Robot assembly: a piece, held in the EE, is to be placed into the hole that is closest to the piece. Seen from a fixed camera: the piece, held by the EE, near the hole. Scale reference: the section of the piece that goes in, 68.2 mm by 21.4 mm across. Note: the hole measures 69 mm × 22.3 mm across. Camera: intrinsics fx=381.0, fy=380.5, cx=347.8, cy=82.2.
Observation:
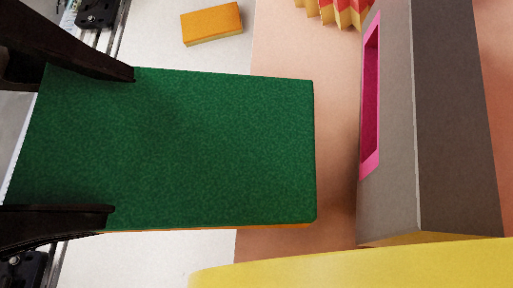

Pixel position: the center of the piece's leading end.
x=311, y=151

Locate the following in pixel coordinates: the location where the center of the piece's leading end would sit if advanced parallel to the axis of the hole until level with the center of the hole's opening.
x=357, y=157

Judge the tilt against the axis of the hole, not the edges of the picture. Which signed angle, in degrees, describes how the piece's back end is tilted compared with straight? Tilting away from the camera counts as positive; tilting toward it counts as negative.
-4°

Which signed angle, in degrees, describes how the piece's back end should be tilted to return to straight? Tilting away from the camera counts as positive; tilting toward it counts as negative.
+4°

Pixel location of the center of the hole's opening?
x=369, y=91

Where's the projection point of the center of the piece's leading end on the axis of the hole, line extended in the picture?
x=323, y=83

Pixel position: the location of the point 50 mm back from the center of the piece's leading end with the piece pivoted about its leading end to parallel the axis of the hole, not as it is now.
x=204, y=137

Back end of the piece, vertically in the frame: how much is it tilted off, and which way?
6°, down

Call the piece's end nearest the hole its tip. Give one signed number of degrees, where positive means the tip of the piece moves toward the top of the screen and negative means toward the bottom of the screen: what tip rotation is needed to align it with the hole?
-6

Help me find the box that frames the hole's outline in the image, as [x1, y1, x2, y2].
[361, 23, 378, 164]

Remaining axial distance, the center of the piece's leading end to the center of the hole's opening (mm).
24 mm

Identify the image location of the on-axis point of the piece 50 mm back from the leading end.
x=201, y=149

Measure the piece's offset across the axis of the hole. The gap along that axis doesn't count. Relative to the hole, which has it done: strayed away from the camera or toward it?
away

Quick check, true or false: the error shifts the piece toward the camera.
False

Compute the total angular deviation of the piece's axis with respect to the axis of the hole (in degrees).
7°
